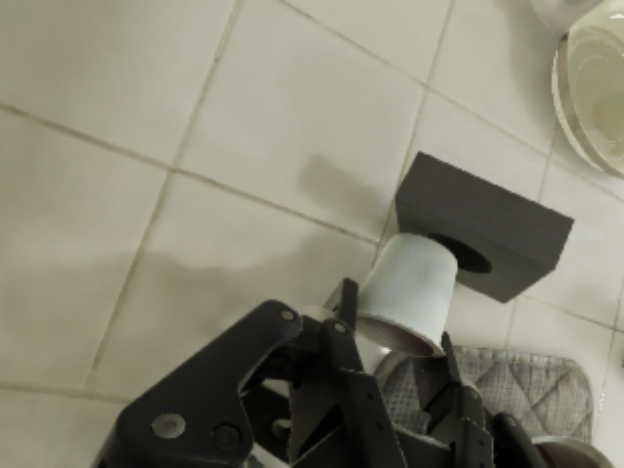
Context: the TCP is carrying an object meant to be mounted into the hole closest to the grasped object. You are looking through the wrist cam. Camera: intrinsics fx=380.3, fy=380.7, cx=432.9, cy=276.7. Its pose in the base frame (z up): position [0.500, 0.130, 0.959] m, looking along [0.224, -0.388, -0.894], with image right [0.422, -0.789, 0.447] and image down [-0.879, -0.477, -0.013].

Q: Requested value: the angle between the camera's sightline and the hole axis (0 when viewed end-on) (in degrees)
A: 72.6°
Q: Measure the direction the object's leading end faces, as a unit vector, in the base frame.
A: [0.98, -0.01, -0.22]
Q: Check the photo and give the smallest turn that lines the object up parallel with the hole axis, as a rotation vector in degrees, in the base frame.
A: [0, -13, 1]
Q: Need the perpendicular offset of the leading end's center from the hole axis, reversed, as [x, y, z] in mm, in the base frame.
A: [0.0, -12.7, 4.9]
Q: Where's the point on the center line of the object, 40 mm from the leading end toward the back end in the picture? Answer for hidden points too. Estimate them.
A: x=394, y=327
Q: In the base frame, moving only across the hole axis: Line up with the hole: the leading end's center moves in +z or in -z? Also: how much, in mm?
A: +z, 5 mm
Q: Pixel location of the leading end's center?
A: x=423, y=254
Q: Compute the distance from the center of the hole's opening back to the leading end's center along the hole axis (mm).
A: 7 mm
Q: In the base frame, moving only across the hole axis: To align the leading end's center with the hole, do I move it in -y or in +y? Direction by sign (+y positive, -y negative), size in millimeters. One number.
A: -13
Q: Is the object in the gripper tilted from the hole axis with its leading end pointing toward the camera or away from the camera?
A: Away
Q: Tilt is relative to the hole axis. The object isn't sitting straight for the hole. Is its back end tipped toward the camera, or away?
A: Toward
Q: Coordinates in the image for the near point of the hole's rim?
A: x=461, y=242
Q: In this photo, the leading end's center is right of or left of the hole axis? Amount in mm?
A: Left, 14 mm
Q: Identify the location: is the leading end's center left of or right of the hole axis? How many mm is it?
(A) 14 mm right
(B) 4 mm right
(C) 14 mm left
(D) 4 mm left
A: C
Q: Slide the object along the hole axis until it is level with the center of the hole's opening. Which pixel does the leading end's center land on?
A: x=429, y=241
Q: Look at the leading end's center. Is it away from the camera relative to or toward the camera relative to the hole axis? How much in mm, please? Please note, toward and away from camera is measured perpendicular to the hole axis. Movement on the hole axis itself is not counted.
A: Hard to tell from this view: probably between 3 mm toward and 11 mm away. I'd look again from closer, or from another side.
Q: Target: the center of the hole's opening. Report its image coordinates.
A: x=454, y=254
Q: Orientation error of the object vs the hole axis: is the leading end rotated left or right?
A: Left
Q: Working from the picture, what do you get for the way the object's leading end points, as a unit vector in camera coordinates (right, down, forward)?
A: [0.32, -0.85, 0.42]
